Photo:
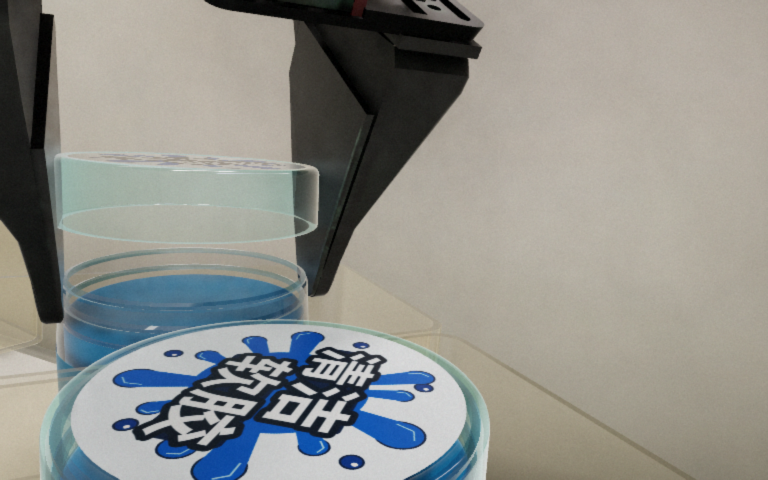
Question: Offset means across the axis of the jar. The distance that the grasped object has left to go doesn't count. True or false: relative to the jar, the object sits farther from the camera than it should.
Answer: False
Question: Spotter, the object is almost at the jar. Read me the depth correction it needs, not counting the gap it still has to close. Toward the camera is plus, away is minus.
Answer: -3.1 mm
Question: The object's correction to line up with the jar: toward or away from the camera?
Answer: Away
